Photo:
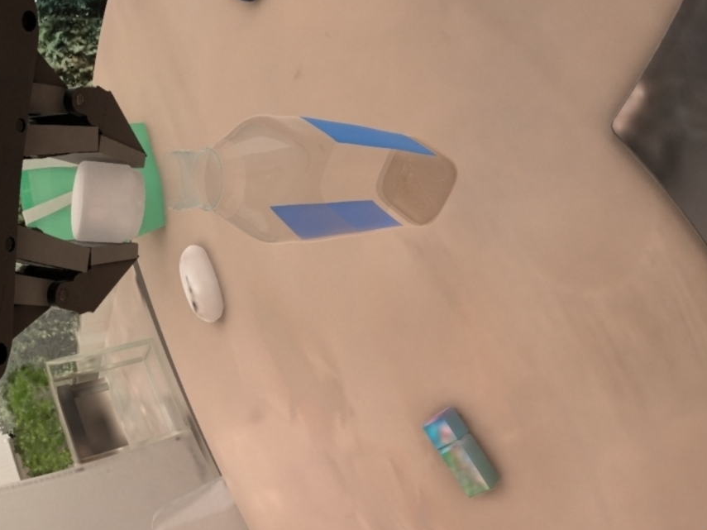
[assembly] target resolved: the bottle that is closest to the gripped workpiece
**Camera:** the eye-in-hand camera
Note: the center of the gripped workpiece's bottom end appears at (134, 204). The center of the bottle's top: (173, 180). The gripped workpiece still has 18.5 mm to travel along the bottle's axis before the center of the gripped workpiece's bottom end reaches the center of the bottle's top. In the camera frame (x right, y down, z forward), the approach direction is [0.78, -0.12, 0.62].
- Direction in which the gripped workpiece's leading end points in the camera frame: [0.78, 0.03, 0.63]
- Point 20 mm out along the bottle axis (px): (129, 182)
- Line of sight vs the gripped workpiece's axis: 73 deg
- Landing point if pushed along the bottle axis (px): (174, 201)
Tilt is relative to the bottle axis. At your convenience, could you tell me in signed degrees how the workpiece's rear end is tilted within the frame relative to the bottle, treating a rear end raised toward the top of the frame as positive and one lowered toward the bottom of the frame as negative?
+8°
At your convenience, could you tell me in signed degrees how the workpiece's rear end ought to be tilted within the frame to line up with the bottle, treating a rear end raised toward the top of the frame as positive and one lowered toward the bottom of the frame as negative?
-8°
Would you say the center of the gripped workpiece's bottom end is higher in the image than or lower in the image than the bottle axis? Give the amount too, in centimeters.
Lower, 0.93 cm
